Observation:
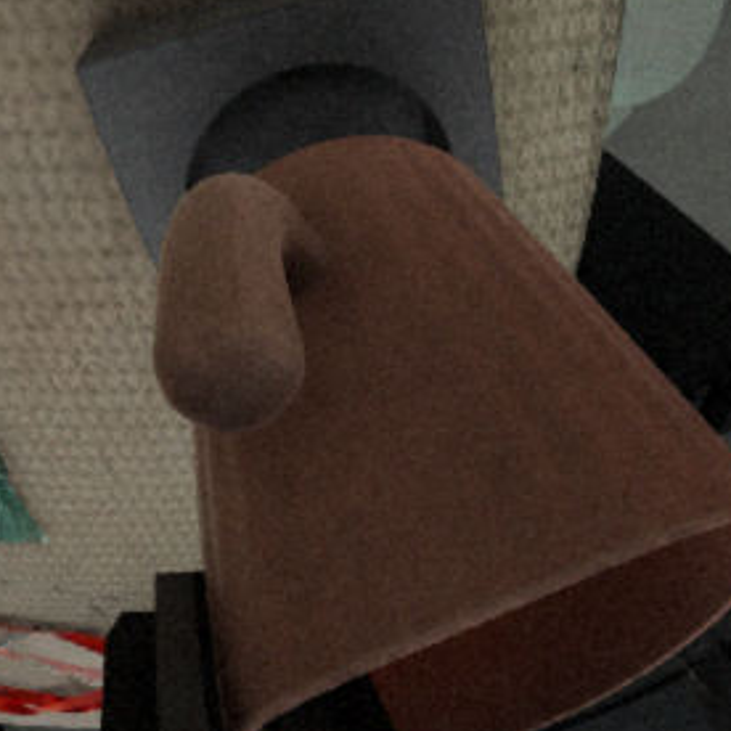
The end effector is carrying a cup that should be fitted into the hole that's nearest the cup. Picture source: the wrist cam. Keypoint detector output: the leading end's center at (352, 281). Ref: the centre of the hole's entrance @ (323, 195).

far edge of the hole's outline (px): (361, 296)
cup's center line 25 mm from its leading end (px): (382, 353)
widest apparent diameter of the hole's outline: 272 px
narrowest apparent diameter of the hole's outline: 236 px
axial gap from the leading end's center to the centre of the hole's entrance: 39 mm
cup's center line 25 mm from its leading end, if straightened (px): (379, 353)
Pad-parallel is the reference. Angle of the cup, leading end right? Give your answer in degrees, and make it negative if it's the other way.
+0.6
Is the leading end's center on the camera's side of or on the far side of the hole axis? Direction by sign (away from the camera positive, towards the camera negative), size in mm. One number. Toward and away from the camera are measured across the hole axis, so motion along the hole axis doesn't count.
+1
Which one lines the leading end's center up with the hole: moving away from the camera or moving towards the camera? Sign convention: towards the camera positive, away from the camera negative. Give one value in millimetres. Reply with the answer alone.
+1
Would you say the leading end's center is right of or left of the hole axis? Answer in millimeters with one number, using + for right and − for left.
-1
